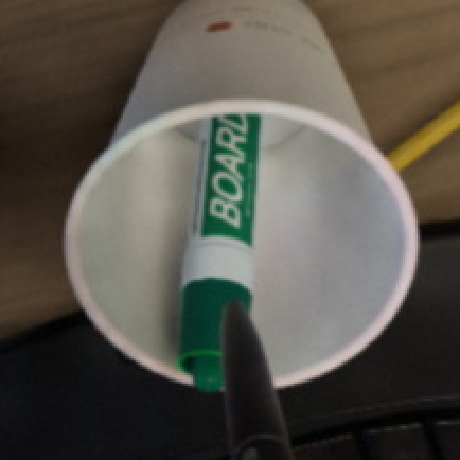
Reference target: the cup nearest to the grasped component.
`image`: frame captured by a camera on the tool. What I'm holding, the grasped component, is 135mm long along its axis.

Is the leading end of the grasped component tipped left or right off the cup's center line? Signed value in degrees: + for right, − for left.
-4
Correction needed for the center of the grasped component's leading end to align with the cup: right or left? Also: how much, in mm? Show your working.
Leading end at (234, 309), cup at (240, 259)
Gap along the axis ≈ 27.7 mm
Pushed straight in, it lands at (234, 240)
Its miss has a component of 6.5 px left
Scale that way ≈ 4.0 px/mm
Offset = 6.5 / 4.0 = 1.6 mm
=> 1.6 mm right
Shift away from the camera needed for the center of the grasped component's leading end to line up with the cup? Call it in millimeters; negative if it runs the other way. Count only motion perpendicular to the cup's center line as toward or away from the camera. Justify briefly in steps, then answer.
Leading end at (234, 309), cup at (240, 259)
Gap along the axis ≈ 27.7 mm
Pushed straight in, it lands at (234, 240)
Its miss has a component of 19.1 px toward the camera
Scale that way ≈ 3.25 px/mm
Offset = 19.1 / 3.25 = 5.9 mm
=> 5.9
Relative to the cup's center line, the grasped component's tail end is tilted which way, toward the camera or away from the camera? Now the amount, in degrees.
16° toward
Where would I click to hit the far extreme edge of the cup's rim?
(241, 382)
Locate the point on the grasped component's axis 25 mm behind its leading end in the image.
(242, 354)
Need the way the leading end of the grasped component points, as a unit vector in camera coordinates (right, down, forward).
[-0.05, -0.35, 0.94]
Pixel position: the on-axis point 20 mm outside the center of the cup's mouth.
(241, 308)
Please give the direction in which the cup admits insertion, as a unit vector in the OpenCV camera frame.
[0.02, -0.59, 0.80]
